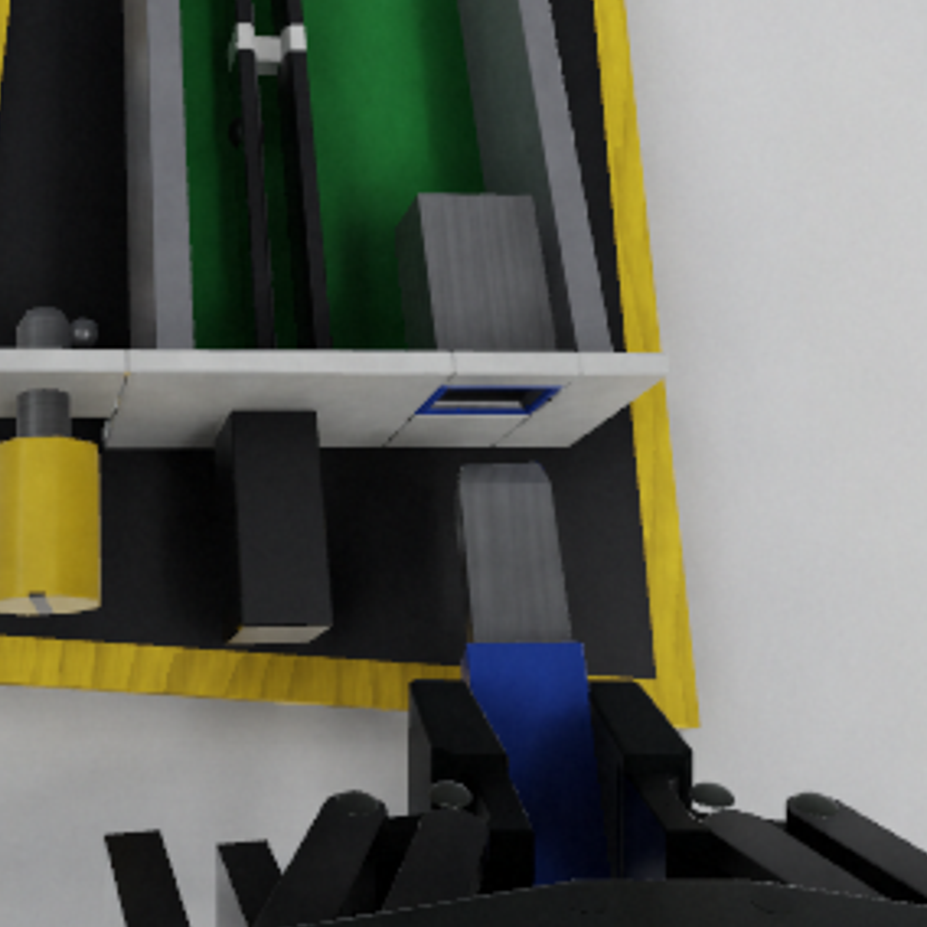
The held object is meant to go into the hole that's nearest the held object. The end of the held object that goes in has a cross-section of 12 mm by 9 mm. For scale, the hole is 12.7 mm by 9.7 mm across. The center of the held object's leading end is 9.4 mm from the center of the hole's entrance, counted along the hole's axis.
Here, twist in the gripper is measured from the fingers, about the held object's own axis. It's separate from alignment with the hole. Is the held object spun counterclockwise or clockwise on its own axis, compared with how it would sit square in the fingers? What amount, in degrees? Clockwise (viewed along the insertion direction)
6 degrees counterclockwise
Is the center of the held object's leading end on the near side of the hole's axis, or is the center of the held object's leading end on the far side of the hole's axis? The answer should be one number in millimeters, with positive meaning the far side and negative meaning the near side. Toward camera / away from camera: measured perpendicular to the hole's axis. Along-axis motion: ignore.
0
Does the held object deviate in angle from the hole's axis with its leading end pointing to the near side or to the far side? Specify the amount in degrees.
5 degrees to the far side
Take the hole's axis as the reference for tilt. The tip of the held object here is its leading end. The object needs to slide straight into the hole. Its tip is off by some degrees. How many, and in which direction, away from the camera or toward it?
5 degrees, away from the camera.
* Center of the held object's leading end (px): (498, 471)
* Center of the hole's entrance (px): (487, 401)
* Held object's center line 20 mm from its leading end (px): (516, 627)
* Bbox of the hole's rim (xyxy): [429, 390, 548, 411]
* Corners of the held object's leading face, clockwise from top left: (458, 462), (543, 460), (537, 479), (455, 481)
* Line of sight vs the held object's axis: 72 degrees
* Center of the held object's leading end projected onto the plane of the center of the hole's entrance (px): (489, 402)
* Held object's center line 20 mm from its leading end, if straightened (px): (520, 629)
